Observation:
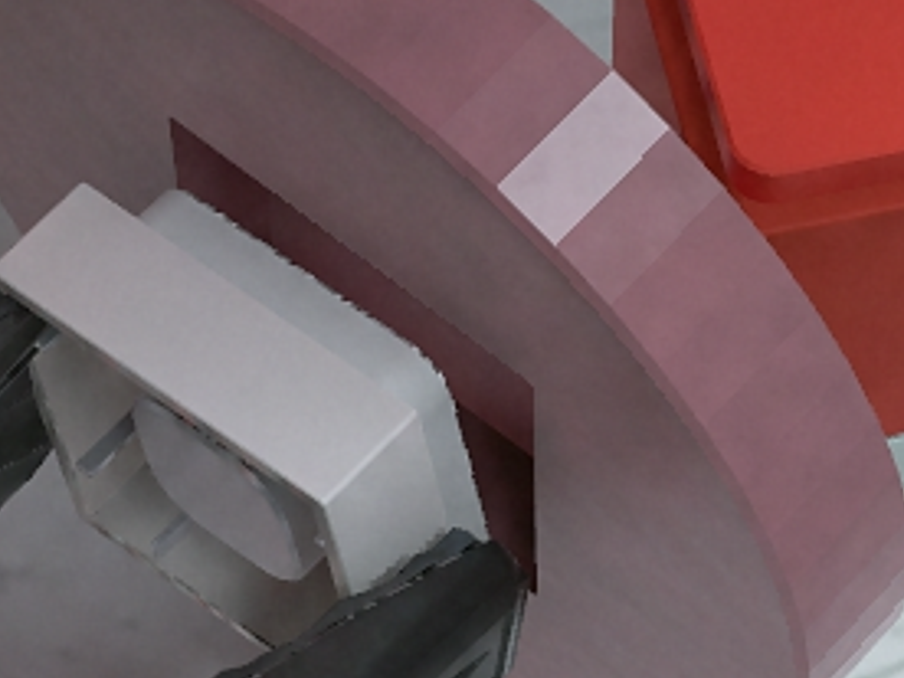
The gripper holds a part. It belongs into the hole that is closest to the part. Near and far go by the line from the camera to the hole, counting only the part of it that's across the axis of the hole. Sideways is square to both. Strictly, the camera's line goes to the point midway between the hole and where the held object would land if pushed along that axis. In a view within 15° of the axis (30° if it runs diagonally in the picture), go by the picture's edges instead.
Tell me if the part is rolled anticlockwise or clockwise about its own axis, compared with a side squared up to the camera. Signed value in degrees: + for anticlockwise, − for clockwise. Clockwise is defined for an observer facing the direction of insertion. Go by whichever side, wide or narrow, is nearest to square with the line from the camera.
30.6

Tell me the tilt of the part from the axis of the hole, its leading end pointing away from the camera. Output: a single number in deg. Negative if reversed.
-0.9

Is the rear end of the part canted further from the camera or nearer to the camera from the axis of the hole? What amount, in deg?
0.9° further

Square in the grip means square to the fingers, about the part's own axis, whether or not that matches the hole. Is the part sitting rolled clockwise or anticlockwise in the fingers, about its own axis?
anticlockwise

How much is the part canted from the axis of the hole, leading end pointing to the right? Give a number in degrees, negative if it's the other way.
1.2

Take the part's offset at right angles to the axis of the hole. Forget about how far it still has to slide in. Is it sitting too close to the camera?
Yes

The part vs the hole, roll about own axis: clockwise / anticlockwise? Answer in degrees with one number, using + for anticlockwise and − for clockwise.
9.3

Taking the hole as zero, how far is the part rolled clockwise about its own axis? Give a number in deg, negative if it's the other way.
-9.3
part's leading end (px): [334, 376]
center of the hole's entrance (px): [357, 362]
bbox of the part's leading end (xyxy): [159, 169, 503, 576]
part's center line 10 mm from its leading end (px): [237, 471]
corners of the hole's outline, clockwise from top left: [167, 114], [533, 384], [537, 597], [196, 341]
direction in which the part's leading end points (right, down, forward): [0.62, -0.69, 0.37]
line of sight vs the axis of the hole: 70.2°
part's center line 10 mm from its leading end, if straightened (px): [239, 472]
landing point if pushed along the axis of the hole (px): [357, 352]
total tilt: 1.4°
